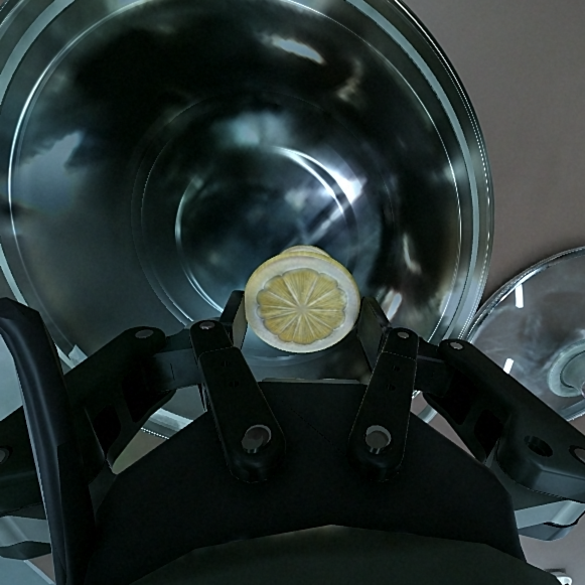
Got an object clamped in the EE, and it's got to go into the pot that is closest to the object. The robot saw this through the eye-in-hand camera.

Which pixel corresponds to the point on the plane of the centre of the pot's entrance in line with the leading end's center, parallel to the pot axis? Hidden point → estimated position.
[302, 297]

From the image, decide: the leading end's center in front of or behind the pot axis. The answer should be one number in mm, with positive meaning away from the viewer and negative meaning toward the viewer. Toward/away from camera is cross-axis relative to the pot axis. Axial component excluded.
+5.0

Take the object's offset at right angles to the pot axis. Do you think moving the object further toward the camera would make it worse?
No

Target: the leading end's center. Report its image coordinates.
[302, 304]

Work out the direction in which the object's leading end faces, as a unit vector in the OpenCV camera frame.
[-0.06, -0.58, 0.81]

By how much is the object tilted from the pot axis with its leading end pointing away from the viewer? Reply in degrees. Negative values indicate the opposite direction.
-9

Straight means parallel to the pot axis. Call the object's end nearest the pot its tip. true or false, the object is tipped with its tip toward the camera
true

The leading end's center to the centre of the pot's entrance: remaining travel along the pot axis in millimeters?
10.2 mm

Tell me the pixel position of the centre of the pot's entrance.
[255, 279]
